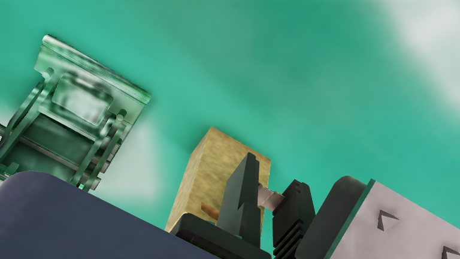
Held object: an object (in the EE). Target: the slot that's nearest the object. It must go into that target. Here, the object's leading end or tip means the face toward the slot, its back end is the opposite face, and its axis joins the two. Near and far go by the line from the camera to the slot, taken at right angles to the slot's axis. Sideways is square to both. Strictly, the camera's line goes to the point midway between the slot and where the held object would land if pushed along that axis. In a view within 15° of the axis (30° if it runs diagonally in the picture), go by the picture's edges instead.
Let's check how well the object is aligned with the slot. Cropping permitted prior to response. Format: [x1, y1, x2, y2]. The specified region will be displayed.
[160, 149, 270, 259]
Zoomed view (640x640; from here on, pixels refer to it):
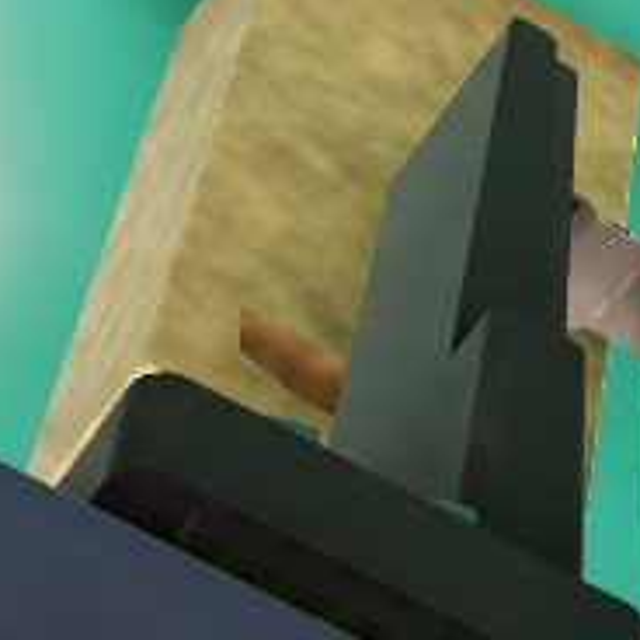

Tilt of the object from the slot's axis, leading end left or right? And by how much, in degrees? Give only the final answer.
0 degrees

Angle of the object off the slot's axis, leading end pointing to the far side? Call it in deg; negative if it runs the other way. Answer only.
0

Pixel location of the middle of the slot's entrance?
(350, 393)

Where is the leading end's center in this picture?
(557, 304)

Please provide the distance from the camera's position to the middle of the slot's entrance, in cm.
19.5 cm

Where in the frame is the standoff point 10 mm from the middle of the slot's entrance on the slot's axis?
(418, 319)

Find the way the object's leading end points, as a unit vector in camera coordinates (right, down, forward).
[-0.49, 0.64, 0.59]

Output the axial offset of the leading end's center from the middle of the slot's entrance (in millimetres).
17.7 mm

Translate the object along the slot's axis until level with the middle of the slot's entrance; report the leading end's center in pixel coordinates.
(430, 436)
